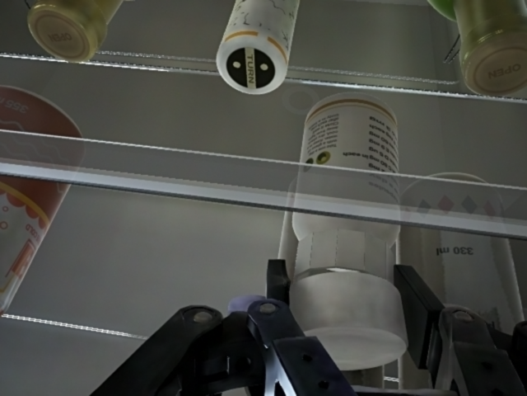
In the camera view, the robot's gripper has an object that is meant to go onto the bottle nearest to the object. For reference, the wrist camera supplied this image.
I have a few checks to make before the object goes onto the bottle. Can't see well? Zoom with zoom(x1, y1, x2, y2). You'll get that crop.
zoom(240, 206, 430, 396)
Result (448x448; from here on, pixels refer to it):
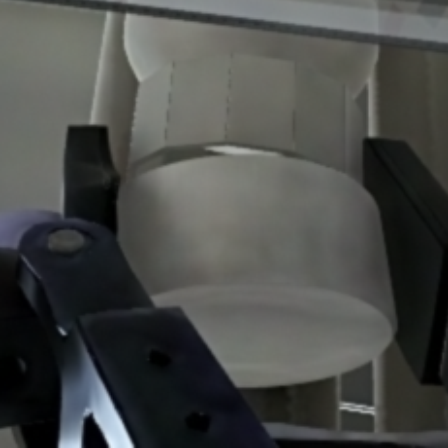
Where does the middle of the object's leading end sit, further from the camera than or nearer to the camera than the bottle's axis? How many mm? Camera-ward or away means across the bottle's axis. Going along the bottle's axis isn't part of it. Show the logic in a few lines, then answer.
Leading end at (235, 223), bottle at (240, 194)
Gap along the axis ≈ 5.0 mm
Pushed straight on, it lands at (237, 194)
Its miss has a component of 0.3 px nearer to the camera
Scale that way ≈ 2.37 px/mm
Offset = 0.3 / 2.37 = 0.1 mm
So: 0.1 mm nearer
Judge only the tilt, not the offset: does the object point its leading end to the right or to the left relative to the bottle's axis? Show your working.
Leading end at (235, 223)
10 mm back along its center line: (240, 284)
If it were straight, that would be at (231, 286)
The difference has a component of 8.8 px to the right
At about 6.64 px/mm, that's 8.8 / 6.64 = 1.3 mm
Its tail end leans asin(1.3 / 10) = 7° that way, so its leading end points to the left
So: left
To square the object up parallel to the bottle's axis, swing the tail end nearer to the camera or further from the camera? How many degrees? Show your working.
If it were straight, the object would be seen about 69° from end-on
It's seen about 64° from end-on
Its tail end leans 69 - 64 = 5° nearer to the camera, so its leading end points further from the camera
So: 5 deg further
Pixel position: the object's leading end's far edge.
(233, 281)
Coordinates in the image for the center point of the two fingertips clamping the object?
(225, 184)
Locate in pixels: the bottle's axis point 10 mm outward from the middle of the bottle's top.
(236, 255)
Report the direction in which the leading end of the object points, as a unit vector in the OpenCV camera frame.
[0.04, -0.76, 0.65]
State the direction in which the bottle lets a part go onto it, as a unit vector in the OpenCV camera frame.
[0.16, -0.83, 0.54]
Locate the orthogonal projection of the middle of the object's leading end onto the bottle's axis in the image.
(238, 224)
